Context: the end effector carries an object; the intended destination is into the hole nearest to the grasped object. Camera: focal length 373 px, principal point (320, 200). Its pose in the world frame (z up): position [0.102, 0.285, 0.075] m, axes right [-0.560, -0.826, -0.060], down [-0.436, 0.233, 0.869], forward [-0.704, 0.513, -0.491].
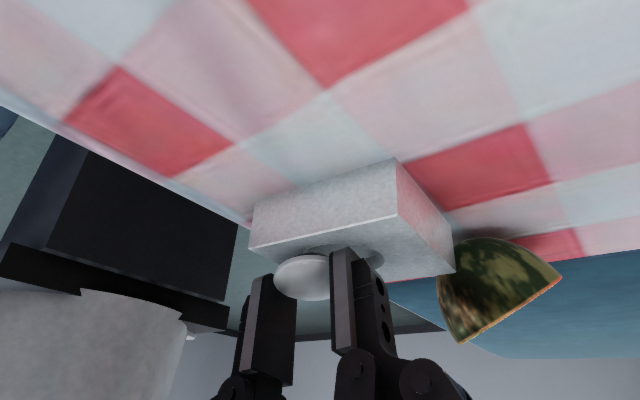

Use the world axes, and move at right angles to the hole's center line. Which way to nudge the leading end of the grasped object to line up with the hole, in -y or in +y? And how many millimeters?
-y, 11.3 mm
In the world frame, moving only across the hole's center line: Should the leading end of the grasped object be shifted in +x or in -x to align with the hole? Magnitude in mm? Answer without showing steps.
-x, 5.3 mm
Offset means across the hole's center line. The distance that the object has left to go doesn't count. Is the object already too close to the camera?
No
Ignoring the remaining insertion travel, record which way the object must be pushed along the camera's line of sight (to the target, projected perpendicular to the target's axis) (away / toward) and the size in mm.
Toward, 1.9 mm
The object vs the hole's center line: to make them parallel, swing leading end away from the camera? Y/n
No
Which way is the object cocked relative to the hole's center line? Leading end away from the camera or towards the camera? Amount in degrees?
Away, 13°
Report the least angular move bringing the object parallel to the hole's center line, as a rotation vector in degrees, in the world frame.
[-10, -9, 0]
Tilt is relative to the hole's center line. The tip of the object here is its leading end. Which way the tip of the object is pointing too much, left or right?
It points too much to the left.
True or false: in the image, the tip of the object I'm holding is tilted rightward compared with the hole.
False
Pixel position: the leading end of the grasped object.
(311, 266)
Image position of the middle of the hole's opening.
(342, 260)
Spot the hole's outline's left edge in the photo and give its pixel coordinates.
(301, 257)
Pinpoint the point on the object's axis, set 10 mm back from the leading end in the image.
(311, 288)
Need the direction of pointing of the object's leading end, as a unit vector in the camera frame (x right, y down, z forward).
[0.00, -0.73, 0.68]
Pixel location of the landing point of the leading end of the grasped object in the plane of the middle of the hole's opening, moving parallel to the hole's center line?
(312, 260)
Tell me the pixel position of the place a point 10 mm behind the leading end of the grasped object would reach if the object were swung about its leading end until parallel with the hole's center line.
(309, 290)
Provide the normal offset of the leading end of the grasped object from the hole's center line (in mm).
12.5 mm
